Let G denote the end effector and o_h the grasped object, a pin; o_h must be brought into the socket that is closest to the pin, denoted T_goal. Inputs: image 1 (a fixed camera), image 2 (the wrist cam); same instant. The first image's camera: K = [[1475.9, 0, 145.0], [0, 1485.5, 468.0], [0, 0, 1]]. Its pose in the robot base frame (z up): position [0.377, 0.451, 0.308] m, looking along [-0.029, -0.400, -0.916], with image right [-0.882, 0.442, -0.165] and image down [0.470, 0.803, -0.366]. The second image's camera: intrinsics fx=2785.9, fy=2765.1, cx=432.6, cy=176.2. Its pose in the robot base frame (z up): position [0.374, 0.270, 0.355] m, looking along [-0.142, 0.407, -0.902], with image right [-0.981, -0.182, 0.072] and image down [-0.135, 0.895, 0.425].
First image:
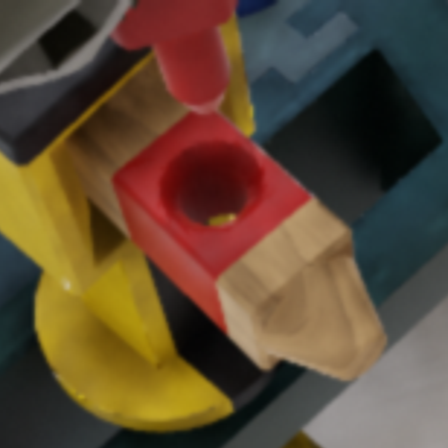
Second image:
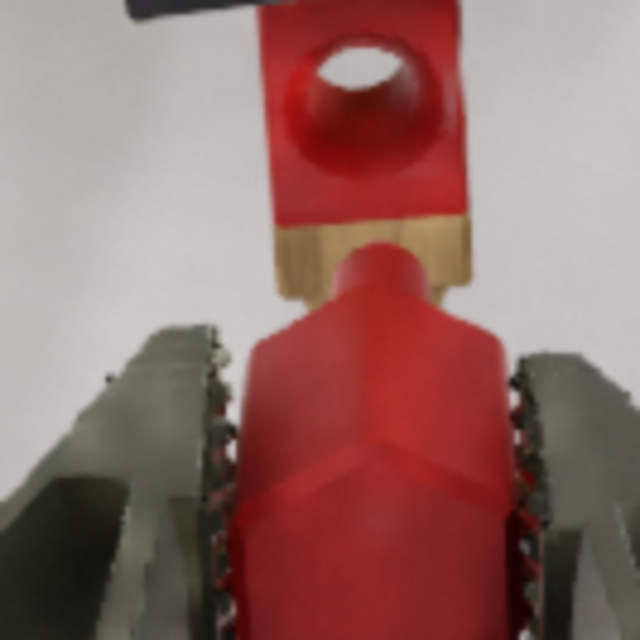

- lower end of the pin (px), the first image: [207, 102]
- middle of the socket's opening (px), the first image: [211, 185]
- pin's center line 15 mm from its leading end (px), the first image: [179, 16]
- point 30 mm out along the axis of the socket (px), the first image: [174, 27]
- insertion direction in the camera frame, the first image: [0.16, 0.37, 0.92]
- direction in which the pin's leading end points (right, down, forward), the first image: [0.22, 0.34, 0.92]
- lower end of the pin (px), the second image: [381, 256]
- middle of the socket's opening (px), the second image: [364, 107]
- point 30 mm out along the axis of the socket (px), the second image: [386, 282]
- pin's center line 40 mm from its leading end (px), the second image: [377, 551]
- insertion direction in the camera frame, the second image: [-0.07, -0.42, 0.90]
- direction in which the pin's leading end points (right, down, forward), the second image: [-0.01, -0.41, 0.91]
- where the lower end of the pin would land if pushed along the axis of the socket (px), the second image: [367, 143]
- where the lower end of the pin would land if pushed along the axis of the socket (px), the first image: [227, 201]

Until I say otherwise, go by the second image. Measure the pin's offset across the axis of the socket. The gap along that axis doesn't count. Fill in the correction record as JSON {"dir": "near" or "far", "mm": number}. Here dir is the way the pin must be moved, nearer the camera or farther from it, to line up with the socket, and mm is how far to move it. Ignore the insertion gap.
{"dir": "near", "mm": 3}

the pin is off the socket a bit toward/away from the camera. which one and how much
away, 3 mm

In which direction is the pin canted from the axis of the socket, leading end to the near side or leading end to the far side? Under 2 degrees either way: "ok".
ok

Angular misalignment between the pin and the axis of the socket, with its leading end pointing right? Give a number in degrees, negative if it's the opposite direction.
3

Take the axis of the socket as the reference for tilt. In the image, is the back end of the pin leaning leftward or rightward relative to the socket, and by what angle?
Leftward, 3°
